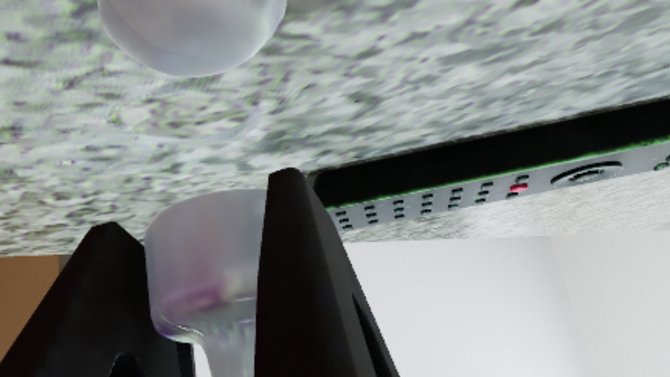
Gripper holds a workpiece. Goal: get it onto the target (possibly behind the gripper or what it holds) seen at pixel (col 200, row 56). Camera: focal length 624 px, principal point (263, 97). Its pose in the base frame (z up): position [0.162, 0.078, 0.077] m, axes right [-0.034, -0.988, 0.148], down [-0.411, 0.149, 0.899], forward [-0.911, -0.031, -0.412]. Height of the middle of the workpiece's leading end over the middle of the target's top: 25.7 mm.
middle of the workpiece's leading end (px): (228, 222)
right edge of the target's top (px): (256, 50)
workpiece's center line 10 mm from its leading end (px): (237, 295)
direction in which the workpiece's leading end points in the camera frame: [-0.15, -0.83, 0.54]
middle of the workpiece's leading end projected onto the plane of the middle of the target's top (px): (207, 58)
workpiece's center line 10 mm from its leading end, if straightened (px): (238, 297)

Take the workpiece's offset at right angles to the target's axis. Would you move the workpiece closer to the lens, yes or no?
Yes

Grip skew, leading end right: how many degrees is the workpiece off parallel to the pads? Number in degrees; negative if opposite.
0

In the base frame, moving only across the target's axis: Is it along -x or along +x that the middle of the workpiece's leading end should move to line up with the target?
+x

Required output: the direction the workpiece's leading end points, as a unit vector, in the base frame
[-0.15, 0.00, -0.99]

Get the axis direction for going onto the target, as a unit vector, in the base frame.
[0.00, 0.00, -1.00]

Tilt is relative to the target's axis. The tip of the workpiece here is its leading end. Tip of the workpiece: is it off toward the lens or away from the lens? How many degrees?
Away from the lens, 8°

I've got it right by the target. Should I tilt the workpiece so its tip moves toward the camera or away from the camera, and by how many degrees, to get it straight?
Tip toward the camera, 8°

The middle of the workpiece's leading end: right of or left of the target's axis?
right

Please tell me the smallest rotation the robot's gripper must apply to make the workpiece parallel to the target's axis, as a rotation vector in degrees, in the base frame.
[0, -8, 0]
